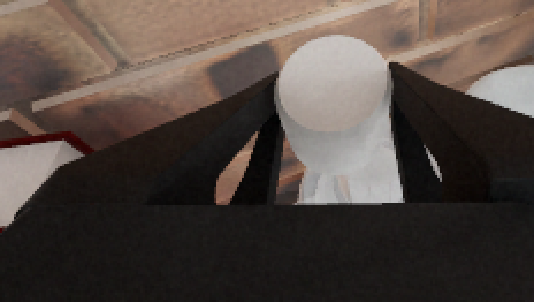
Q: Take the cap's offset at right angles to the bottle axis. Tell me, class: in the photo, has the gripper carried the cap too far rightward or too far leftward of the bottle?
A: It has carried it too far leftward.

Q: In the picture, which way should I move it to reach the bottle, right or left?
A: right

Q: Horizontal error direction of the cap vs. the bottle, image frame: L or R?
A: L

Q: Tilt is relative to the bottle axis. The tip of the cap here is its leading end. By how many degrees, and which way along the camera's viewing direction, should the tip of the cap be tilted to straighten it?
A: 7° toward the camera
